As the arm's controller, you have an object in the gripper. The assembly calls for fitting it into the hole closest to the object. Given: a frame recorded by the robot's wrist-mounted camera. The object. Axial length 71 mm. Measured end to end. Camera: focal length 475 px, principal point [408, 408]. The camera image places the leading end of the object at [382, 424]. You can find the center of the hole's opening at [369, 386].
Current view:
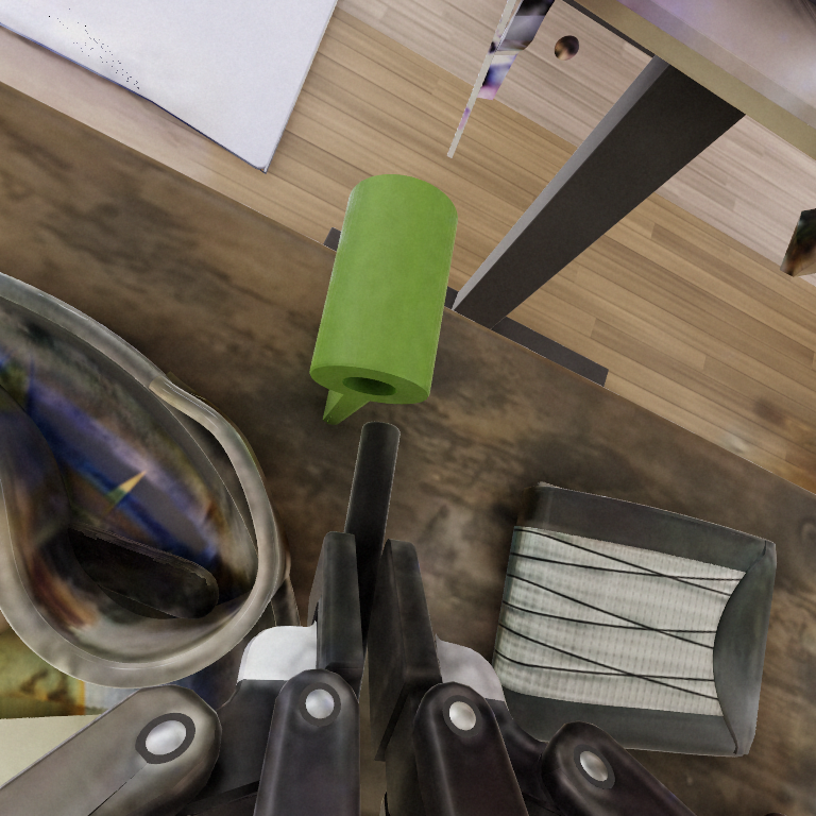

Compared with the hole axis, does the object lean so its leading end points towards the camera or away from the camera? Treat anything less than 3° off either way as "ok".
ok
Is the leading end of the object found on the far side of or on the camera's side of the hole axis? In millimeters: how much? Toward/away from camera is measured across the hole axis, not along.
Far side, 2 mm
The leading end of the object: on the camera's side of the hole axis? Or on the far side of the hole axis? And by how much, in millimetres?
Far side, 2 mm
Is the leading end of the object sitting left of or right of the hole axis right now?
Right
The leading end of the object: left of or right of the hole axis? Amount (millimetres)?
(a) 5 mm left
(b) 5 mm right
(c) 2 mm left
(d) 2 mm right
b
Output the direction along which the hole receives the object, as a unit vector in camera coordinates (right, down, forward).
[0.17, -0.96, 0.23]
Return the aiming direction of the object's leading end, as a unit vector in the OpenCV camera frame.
[0.15, -0.95, 0.26]
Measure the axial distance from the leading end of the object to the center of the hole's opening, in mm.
9 mm
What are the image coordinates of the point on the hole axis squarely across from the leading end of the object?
[363, 419]
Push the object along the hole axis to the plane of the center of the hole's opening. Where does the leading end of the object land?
[388, 392]
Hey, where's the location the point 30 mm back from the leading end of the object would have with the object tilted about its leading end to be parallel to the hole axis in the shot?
[360, 542]
